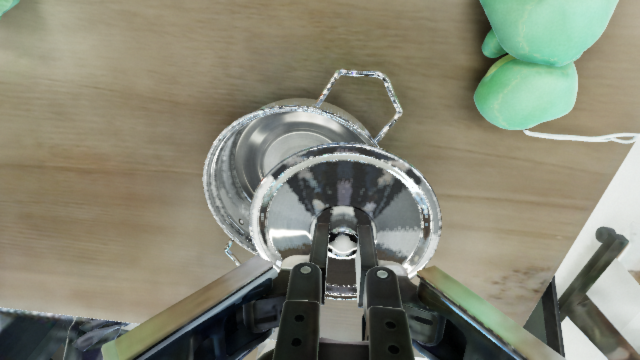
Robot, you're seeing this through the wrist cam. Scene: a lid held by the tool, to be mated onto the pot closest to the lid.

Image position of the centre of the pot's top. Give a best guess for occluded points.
(297, 197)
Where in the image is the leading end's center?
(343, 229)
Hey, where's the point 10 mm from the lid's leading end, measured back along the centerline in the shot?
(342, 241)
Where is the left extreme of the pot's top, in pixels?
(202, 184)
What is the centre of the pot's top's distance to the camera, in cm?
18.0 cm
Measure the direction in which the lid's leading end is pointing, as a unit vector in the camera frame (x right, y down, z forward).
[0.07, -0.48, 0.87]
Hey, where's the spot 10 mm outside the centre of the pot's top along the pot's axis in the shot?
(294, 209)
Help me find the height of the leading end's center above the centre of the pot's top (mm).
5.4 mm
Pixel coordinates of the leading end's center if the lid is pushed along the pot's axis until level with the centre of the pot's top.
(343, 222)
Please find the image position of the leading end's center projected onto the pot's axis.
(296, 203)
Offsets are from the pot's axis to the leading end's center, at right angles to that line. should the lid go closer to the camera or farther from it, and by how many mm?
closer to the camera, 12.2 mm
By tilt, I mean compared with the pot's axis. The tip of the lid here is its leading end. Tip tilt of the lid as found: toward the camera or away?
As found, the tip is tilted 3° away from the camera.
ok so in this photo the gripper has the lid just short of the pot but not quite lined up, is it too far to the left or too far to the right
too far to the right
